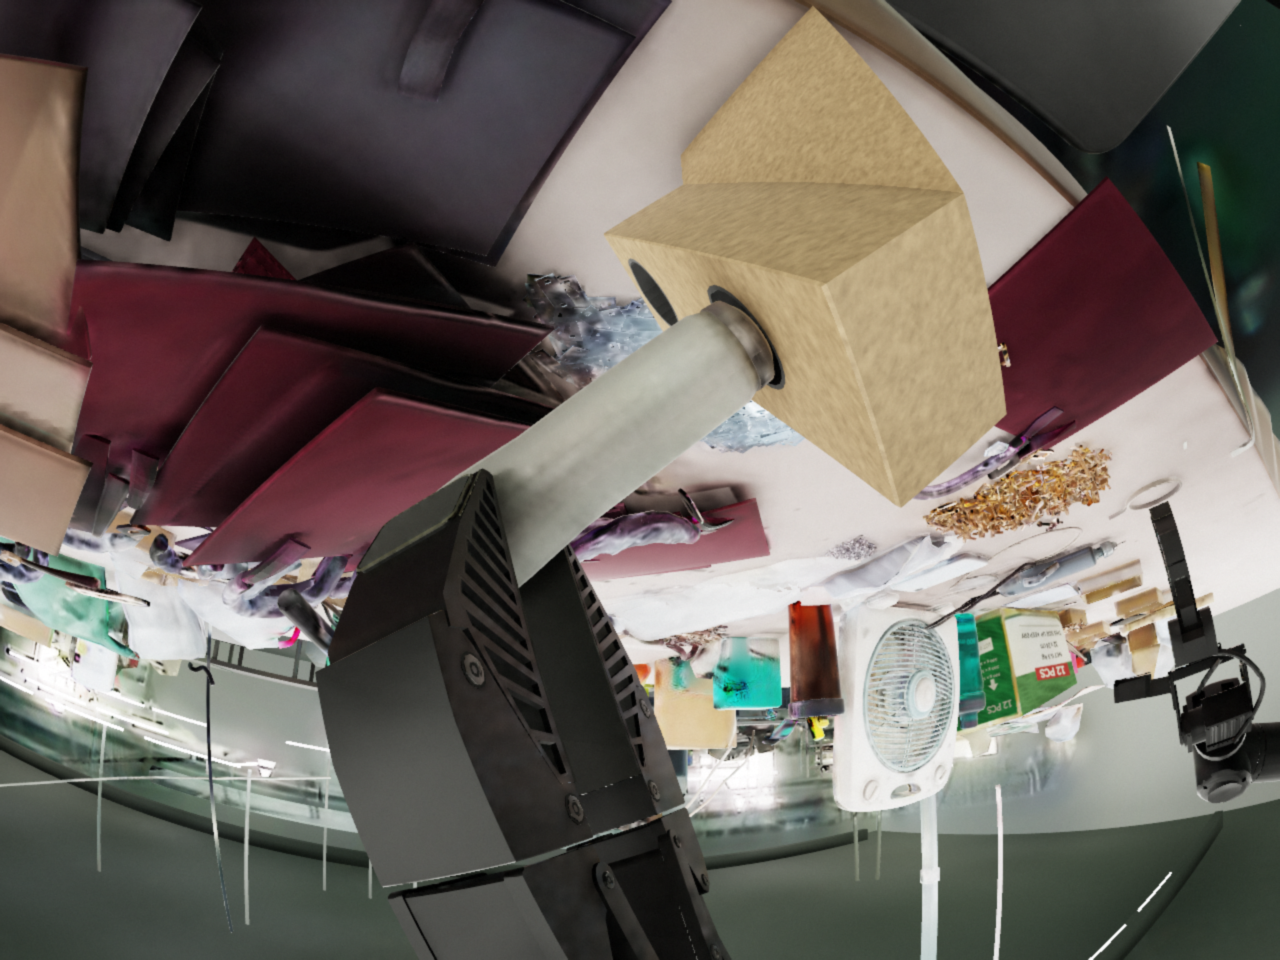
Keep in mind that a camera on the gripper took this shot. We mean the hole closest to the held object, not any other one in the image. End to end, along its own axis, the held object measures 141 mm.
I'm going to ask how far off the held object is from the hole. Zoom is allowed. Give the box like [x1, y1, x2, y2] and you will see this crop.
[390, 150, 850, 610]
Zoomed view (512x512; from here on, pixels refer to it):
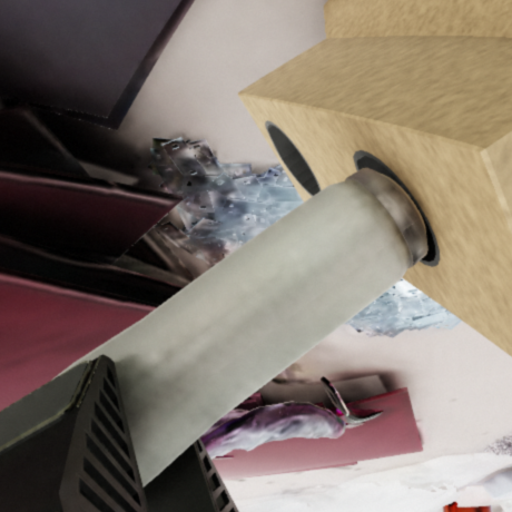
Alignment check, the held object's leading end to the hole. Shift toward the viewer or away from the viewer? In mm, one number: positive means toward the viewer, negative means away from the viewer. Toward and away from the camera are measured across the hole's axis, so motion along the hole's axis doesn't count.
-8.9
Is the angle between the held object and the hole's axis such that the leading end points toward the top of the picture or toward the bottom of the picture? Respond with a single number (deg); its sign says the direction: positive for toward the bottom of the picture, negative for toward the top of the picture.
-1
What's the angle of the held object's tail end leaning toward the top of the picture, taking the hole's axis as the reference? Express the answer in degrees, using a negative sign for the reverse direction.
-1
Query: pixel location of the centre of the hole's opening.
[395, 209]
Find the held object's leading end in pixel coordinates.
[402, 206]
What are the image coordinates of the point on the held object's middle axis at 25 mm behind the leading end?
[309, 273]
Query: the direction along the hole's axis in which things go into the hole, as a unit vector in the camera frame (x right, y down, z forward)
[0.81, -0.58, -0.01]
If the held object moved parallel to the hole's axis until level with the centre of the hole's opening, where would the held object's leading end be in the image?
[405, 203]
